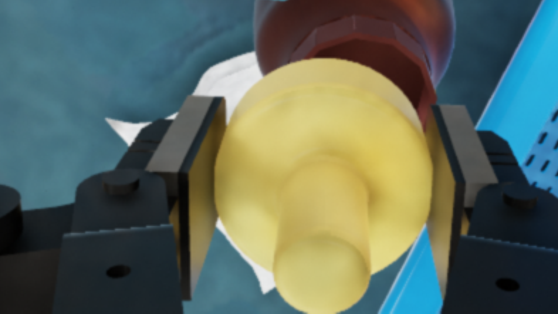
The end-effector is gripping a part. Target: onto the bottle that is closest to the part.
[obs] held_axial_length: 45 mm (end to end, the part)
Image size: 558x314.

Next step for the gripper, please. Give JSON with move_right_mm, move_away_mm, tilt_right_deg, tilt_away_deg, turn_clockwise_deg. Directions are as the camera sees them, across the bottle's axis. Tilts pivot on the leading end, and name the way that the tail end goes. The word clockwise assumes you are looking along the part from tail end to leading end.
{"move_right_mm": 8.0, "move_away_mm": 0.3, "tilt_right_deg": 0, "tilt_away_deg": 7, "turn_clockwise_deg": 0}
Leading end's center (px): (324, 153)
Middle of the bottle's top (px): (360, 103)
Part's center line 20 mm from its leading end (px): (323, 199)
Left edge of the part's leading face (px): (223, 158)
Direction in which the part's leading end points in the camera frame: [-0.03, -0.29, 0.96]
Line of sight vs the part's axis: 24°
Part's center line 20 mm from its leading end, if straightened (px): (324, 211)
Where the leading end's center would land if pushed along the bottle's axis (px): (324, 104)
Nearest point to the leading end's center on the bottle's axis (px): (364, 153)
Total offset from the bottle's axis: 8.0 mm
